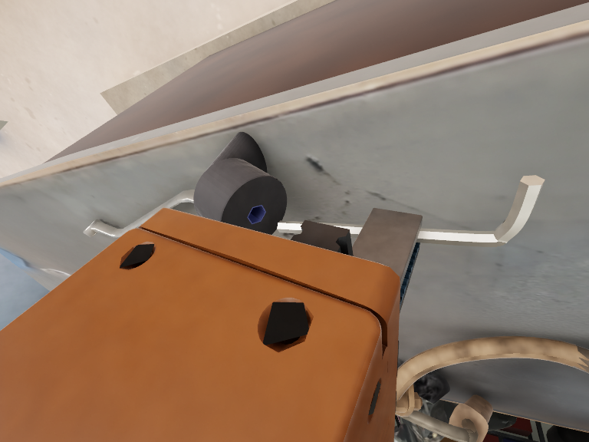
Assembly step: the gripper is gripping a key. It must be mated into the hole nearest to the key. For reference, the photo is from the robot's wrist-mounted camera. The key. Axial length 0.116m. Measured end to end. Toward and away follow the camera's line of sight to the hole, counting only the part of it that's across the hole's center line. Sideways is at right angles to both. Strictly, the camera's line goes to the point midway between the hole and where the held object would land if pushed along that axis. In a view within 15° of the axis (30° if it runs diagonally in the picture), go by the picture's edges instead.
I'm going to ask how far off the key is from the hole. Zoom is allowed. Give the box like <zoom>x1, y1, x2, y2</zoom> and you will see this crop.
<zoom>220, 170, 320, 270</zoom>
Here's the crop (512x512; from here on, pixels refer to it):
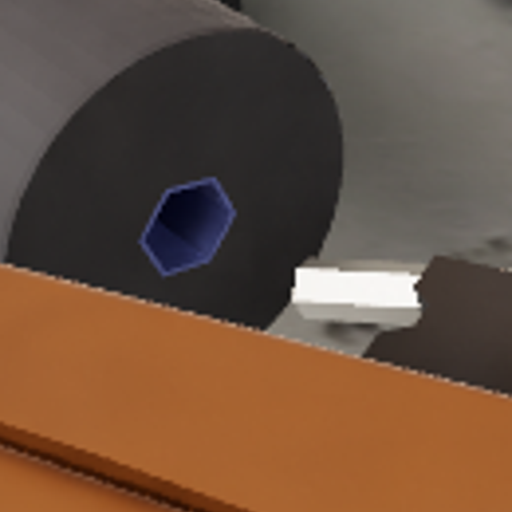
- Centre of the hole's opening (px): [188, 227]
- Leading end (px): [306, 287]
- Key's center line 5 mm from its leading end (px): [345, 289]
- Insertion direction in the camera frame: [-0.67, -0.45, 0.58]
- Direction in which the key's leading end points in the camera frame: [-0.92, -0.04, 0.39]
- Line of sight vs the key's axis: 64.2°
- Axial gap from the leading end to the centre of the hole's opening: 13.2 mm
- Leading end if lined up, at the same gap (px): [258, 278]
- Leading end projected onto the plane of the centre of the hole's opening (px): [237, 238]
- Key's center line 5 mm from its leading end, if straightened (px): [334, 308]

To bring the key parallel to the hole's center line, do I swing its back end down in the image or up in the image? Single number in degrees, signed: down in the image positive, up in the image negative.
29.4

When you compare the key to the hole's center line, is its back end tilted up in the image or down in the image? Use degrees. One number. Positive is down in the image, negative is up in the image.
-29.4

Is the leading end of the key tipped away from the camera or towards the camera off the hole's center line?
Towards

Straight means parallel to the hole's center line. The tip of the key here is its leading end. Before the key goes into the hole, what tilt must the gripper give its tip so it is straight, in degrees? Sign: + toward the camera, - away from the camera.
-7.4°

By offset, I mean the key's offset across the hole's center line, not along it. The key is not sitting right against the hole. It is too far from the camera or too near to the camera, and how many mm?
Too far from the camera, by 8.2 mm.
